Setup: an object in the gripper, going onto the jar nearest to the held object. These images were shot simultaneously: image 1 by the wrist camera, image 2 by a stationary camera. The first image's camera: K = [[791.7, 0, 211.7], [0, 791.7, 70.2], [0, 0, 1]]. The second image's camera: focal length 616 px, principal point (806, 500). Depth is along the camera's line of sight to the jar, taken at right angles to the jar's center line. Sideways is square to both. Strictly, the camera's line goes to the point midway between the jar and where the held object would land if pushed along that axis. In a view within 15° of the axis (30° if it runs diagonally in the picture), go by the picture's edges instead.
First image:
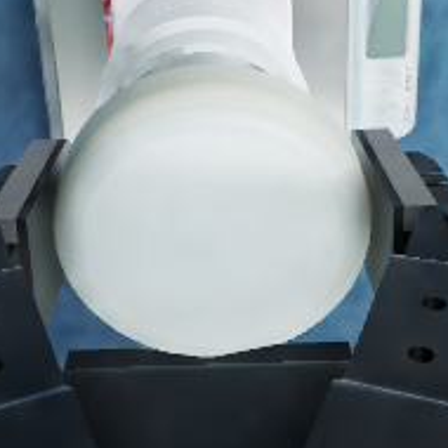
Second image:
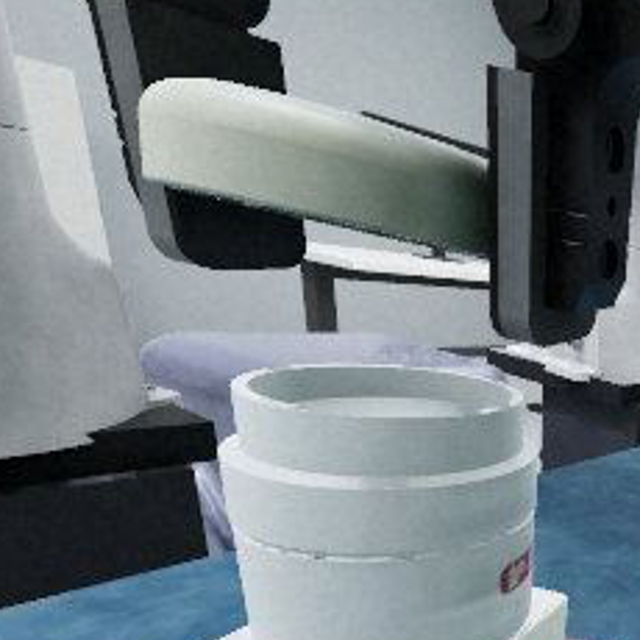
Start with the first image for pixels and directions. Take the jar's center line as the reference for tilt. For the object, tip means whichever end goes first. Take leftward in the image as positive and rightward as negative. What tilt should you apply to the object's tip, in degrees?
2°
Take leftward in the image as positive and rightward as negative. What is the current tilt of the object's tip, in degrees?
-2°
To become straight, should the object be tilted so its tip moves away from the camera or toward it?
It should be tilted so its tip moves away from the camera.
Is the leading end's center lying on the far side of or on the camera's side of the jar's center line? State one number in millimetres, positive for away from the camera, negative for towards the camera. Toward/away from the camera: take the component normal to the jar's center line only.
0
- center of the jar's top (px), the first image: (205, 140)
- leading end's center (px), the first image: (211, 199)
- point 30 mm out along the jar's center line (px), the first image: (211, 211)
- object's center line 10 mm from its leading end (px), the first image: (212, 231)
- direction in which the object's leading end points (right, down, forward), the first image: [-0.01, -0.42, 0.91]
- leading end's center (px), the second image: (380, 234)
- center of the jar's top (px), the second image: (392, 387)
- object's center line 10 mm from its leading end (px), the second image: (382, 171)
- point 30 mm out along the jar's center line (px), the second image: (382, 210)
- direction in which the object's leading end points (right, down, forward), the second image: [-0.21, 0.95, 0.25]
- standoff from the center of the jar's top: 26 mm
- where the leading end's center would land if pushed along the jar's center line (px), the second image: (389, 387)
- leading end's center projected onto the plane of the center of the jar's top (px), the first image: (206, 139)
